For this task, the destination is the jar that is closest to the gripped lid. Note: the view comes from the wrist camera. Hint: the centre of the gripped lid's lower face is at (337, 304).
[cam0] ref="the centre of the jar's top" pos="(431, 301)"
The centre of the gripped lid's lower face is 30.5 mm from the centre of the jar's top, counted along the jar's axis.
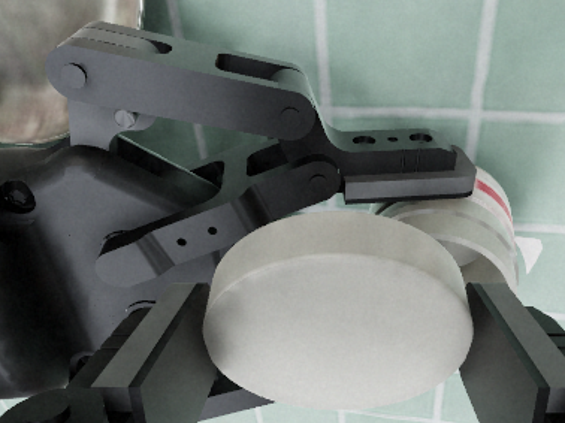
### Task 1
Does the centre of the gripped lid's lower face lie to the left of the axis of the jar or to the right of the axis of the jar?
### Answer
Left
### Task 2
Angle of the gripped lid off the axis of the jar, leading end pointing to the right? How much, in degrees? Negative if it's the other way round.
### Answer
-12
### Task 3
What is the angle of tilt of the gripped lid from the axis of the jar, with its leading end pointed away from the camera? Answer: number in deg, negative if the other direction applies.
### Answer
-9
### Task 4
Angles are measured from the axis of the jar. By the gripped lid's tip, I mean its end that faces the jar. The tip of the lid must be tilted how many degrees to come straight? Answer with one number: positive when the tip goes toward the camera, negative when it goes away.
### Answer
-9°
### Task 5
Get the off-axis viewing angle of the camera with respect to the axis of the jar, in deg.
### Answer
41°
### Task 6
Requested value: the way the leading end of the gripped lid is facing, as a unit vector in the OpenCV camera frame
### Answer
[0.01, -0.73, 0.69]
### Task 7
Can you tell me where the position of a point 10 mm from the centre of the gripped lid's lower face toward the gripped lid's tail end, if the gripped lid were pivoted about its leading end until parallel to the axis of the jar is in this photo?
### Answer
(326, 337)
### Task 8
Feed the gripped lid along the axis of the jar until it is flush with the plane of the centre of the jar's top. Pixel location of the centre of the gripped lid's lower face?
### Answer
(360, 227)
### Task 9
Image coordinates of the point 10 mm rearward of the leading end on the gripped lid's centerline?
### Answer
(337, 343)
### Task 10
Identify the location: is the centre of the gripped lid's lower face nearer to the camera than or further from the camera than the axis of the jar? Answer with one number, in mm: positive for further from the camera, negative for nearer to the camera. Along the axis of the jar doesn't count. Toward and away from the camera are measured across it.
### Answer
-21
